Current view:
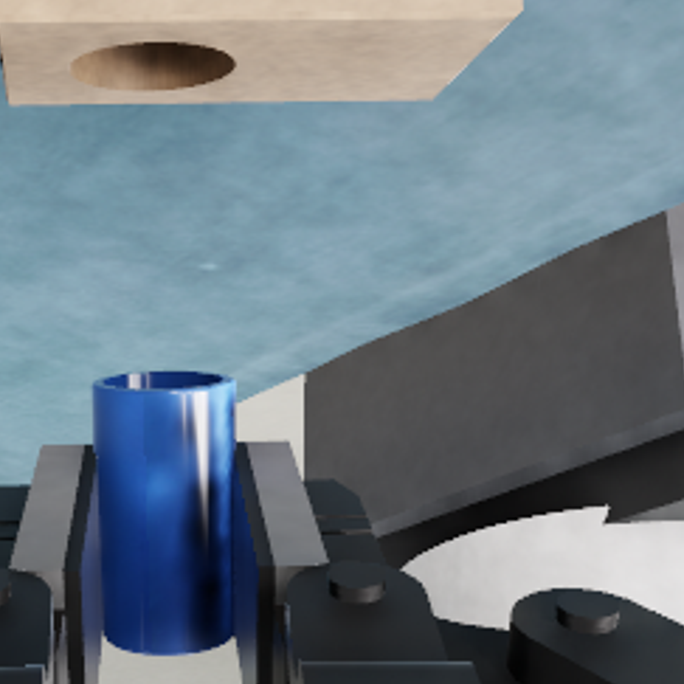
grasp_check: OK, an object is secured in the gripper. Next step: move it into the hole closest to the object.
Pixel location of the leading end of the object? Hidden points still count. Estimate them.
(163, 380)
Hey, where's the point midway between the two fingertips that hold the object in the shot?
(166, 543)
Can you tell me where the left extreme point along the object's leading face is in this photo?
(91, 381)
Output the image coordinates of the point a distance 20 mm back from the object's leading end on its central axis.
(167, 551)
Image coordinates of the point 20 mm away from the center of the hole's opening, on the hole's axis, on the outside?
(158, 260)
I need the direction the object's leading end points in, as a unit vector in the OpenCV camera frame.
[-0.02, -0.98, -0.22]
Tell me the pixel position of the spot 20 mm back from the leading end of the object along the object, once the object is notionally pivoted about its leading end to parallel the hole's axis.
(168, 557)
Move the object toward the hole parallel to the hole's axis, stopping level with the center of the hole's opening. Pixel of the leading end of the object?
(153, 95)
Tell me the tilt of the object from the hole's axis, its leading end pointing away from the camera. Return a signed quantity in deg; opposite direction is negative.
-11.5
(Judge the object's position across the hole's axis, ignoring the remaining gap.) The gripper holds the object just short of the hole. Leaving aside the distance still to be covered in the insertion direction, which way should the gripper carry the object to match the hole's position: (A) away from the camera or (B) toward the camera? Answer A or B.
B
